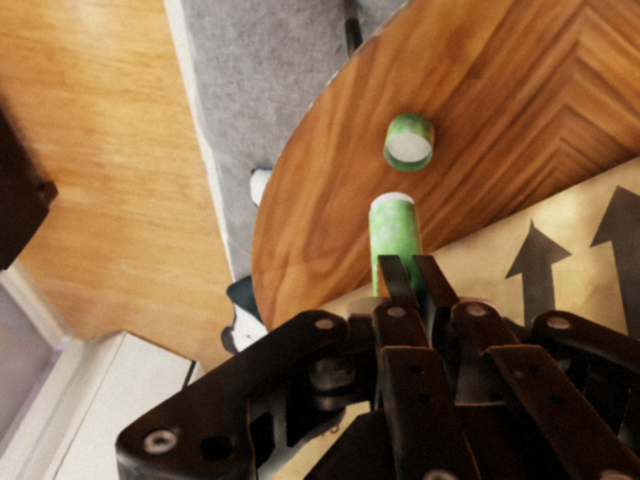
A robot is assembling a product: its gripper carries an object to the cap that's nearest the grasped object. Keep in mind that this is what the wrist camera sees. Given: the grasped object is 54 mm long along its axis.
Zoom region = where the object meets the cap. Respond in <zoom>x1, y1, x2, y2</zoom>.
<zoom>320, 80, 500, 260</zoom>
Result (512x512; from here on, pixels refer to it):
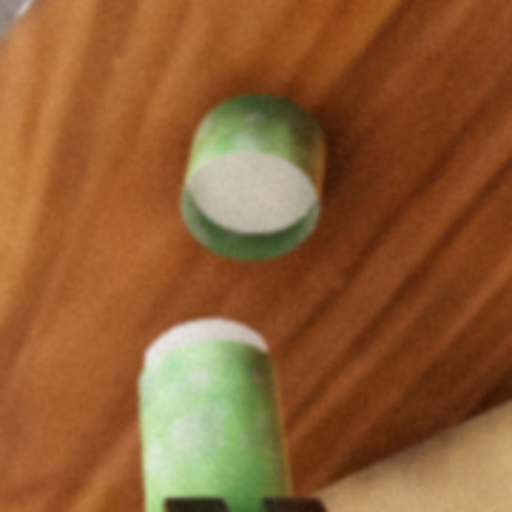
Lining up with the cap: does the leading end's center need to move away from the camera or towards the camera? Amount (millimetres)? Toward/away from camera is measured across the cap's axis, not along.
12 mm towards
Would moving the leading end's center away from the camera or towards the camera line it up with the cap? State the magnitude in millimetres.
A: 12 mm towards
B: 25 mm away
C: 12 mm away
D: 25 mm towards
A
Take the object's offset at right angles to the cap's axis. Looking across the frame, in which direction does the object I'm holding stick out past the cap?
To the left.
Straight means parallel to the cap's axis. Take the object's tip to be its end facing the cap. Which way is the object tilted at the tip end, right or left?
Left
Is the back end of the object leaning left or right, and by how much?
Right, 13°
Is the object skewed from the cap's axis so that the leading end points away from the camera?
no
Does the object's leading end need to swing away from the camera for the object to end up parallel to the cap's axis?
yes
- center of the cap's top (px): x=253, y=186
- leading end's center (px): x=204, y=351
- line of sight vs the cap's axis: 38°
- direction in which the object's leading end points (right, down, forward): [-0.01, -0.86, 0.51]
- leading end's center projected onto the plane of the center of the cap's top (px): x=222, y=252
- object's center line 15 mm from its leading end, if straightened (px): x=190, y=433
